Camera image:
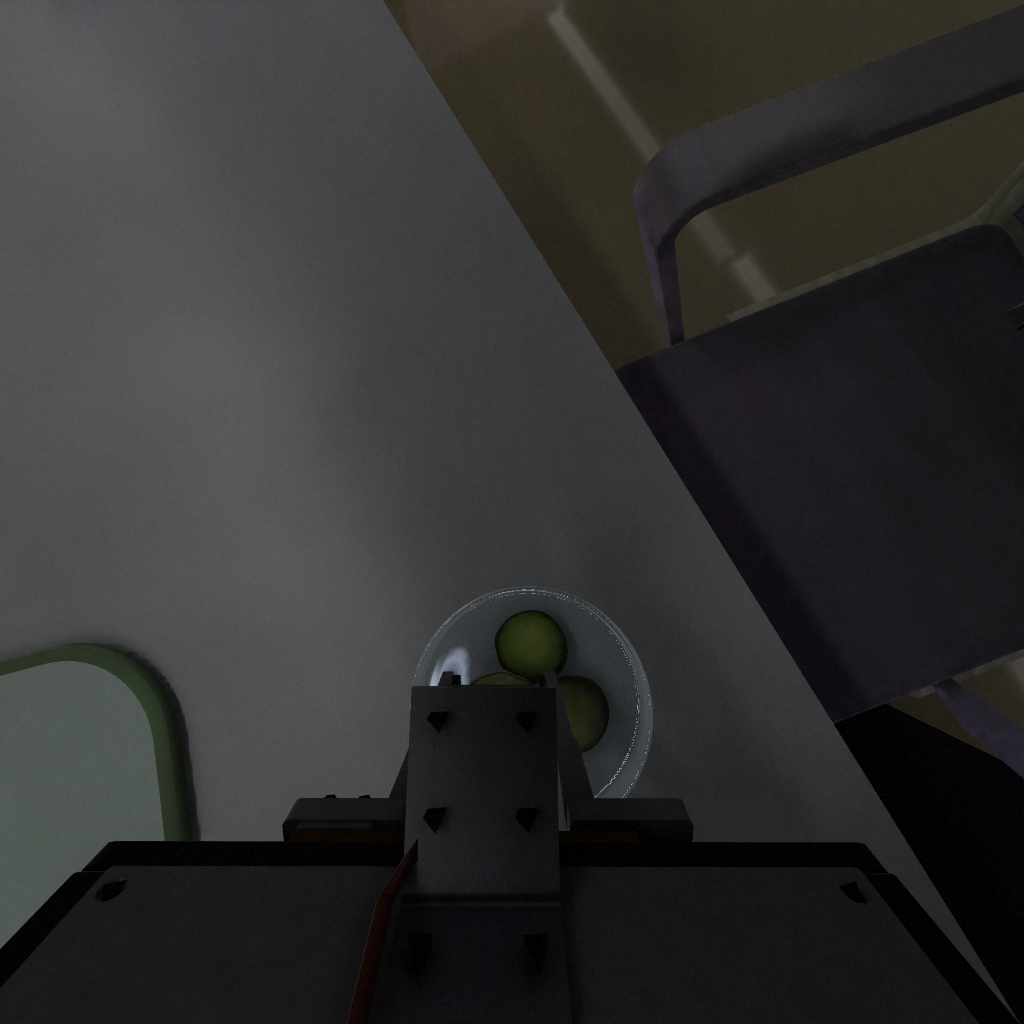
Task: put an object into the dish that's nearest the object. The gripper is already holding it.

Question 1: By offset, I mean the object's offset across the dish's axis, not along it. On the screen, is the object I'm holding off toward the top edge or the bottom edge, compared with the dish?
top
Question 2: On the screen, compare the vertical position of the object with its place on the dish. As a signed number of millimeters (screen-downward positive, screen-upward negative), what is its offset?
-1.1 mm
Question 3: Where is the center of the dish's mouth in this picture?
(528, 710)
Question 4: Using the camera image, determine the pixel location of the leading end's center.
(498, 708)
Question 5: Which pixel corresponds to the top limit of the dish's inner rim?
(528, 590)
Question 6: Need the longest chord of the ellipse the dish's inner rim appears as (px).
249 px
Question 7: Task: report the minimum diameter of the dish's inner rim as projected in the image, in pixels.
235 px
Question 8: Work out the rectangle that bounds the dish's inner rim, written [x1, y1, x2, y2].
[412, 590, 648, 839]
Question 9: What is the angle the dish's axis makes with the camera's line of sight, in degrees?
14°
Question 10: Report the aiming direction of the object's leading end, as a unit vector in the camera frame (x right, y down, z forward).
[0.00, 0.16, 0.99]
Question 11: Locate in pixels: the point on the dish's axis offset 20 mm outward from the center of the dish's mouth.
(526, 724)
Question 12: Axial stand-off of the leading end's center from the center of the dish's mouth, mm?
Hard to tell when looking along the axis: probably 0 to 16 mm. A side view would help.
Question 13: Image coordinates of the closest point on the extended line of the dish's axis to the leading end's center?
(528, 711)
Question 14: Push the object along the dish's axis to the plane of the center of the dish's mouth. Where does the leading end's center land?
(499, 707)
